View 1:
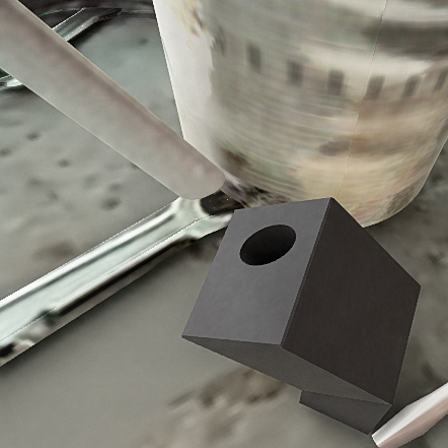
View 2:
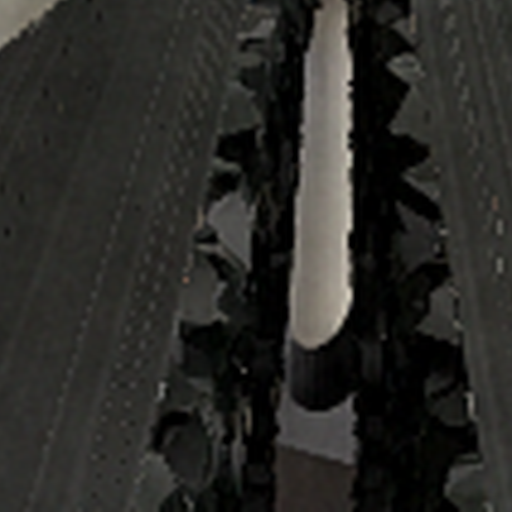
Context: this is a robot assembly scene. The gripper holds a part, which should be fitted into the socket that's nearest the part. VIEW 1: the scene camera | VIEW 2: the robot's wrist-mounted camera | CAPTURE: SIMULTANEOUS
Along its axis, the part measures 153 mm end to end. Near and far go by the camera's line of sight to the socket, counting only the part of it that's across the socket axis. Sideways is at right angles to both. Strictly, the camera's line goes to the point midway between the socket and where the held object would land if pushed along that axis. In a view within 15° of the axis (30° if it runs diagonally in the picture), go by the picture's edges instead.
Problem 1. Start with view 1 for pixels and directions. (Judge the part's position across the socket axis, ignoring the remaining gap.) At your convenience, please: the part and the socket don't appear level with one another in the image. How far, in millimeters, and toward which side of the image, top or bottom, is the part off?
Toward the top, 1.8 mm
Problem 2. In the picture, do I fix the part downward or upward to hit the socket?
Fix it downward in the picture.
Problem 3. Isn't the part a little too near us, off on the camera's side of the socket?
Yes
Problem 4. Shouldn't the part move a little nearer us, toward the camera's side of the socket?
No
